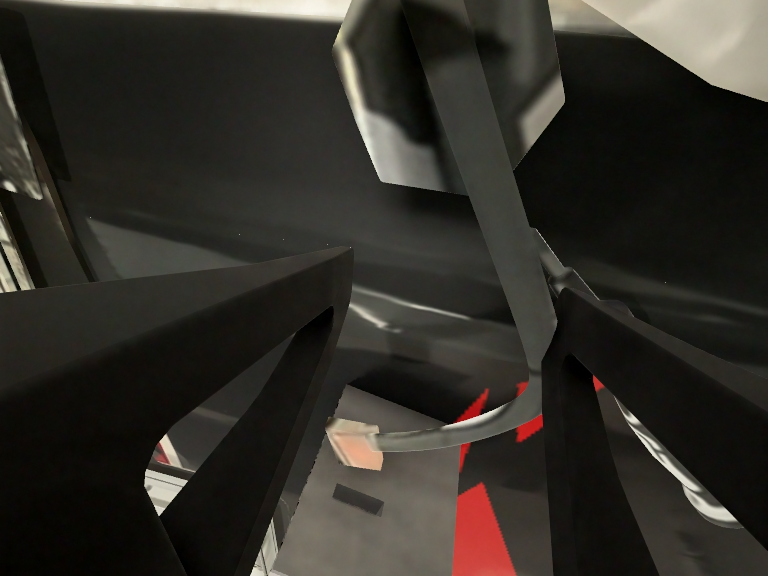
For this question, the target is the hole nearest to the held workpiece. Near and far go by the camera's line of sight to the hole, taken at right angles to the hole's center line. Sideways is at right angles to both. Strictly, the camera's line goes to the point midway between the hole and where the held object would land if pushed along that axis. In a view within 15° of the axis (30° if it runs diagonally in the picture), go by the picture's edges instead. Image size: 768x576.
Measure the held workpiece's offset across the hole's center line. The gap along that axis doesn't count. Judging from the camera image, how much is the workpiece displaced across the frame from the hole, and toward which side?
6.1 mm toward the left
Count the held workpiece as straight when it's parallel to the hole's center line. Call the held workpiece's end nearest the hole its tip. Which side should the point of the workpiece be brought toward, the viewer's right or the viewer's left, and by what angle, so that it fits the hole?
The viewer's left, 13°
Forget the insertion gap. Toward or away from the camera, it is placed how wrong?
Too far away from the camera
